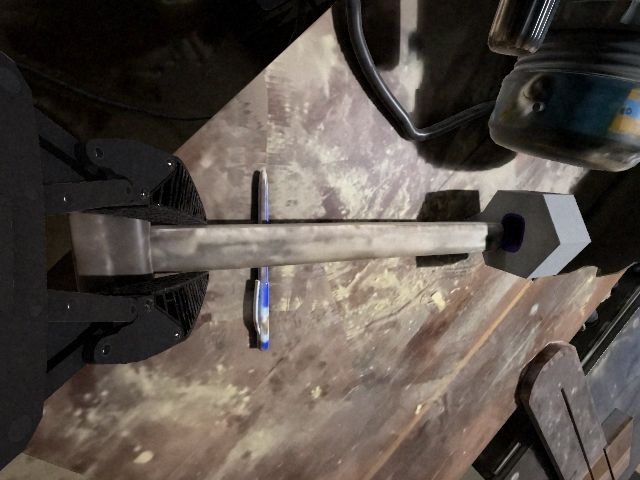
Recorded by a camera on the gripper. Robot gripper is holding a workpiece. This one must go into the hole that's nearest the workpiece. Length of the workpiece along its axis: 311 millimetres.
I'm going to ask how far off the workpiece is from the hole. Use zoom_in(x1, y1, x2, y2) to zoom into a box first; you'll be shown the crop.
zoom_in(400, 150, 570, 320)
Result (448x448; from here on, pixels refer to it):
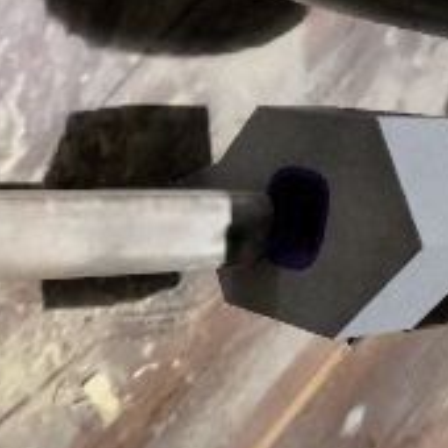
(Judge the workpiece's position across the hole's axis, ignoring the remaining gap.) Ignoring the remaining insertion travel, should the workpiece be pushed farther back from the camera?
No.
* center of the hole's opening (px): [292, 218]
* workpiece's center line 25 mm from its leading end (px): [198, 229]
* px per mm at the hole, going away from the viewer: 2.8
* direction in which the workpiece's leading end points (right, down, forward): [0.91, -0.04, 0.41]
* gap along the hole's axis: 3 mm
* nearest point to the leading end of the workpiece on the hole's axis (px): [285, 218]
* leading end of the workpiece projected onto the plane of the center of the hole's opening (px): [258, 227]
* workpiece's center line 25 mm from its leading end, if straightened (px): [197, 230]
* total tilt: 1.4 degrees
